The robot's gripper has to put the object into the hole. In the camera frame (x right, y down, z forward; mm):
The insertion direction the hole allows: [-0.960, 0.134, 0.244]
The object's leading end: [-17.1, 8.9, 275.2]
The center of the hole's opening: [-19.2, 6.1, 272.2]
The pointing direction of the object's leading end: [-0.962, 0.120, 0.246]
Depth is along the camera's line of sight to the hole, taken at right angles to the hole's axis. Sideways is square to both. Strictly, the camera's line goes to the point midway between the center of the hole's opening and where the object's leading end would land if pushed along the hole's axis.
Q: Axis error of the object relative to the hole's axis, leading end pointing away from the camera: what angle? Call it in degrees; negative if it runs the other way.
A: 0
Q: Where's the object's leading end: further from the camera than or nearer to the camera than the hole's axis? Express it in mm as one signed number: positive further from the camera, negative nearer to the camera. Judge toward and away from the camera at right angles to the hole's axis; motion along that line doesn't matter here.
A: 3.3
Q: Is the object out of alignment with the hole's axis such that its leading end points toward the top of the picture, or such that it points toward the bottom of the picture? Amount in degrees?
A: up, 1°
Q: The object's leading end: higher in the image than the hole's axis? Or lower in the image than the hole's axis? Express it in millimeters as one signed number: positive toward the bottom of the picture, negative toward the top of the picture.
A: 3.0
